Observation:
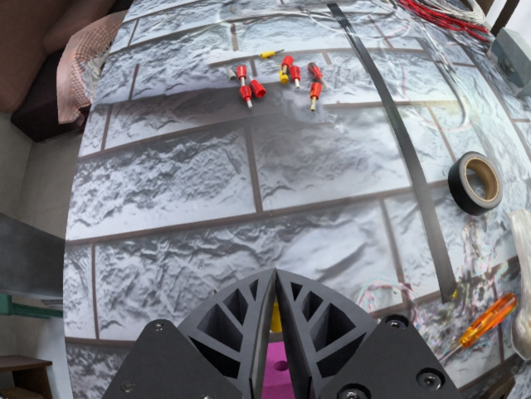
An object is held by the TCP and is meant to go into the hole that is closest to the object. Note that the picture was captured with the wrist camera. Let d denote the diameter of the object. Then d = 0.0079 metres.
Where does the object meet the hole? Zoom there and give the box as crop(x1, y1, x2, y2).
crop(240, 240, 390, 390)
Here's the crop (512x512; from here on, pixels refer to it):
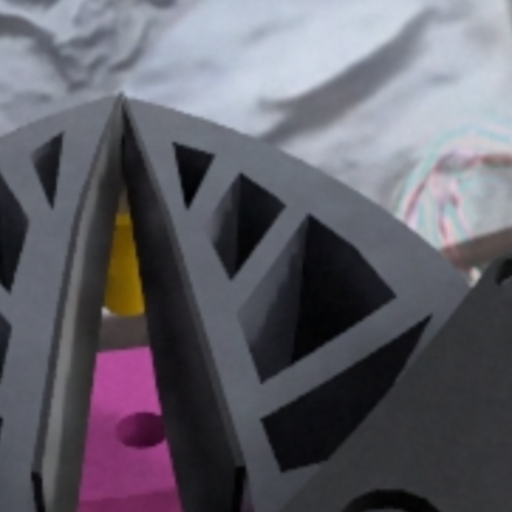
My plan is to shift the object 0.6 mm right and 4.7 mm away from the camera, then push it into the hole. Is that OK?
Not yet. Tilt the object's tail end 3.7° away from the camera, pivoting on its leading end. Then make that move, and slide it straight in.
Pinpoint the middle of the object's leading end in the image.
[128, 299]
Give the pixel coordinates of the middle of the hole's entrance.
[142, 429]
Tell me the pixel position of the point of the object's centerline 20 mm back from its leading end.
[121, 184]
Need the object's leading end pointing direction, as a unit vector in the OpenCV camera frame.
[0.07, 0.98, 0.21]
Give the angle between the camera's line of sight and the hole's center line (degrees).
45.7°
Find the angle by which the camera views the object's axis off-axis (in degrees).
50.2°
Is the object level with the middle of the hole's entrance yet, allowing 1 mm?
No
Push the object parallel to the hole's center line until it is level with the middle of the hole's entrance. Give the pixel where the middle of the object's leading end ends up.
[140, 449]
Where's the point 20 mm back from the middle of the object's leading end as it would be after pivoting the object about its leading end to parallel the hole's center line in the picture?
[119, 179]
